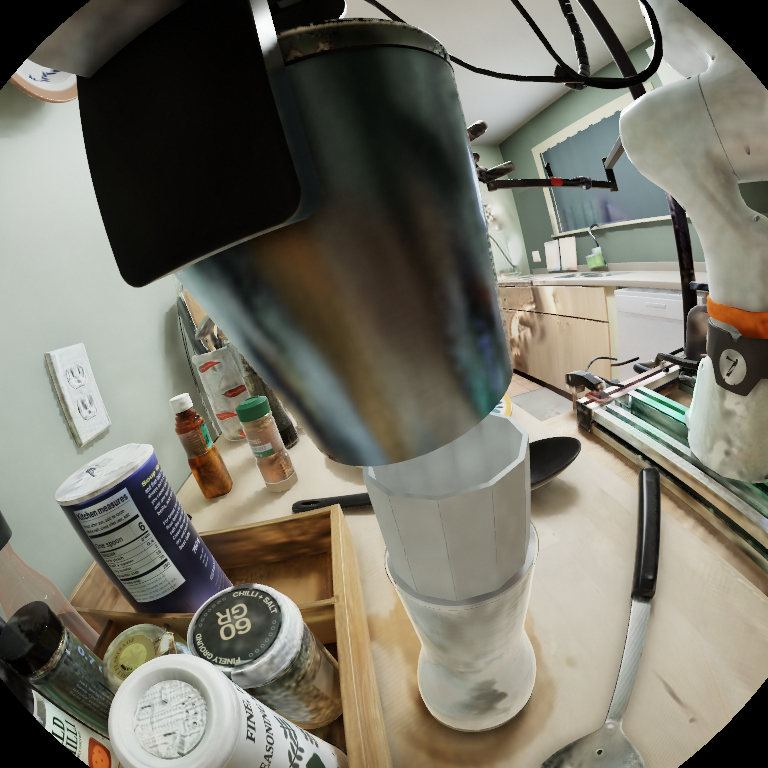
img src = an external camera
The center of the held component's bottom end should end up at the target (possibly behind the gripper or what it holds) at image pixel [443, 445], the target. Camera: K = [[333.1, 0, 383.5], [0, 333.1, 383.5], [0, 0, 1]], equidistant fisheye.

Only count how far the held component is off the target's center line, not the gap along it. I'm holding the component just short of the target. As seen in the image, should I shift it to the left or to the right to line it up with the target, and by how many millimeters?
To the right, 5.5 mm
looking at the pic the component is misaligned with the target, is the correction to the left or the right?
to the right
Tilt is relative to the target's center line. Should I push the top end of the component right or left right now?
Right
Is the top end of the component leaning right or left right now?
Left
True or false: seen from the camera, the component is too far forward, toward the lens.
True
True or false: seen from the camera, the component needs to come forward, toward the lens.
False
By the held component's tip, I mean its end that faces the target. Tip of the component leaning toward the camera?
No
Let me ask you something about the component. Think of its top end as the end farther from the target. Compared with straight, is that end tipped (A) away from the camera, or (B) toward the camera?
B
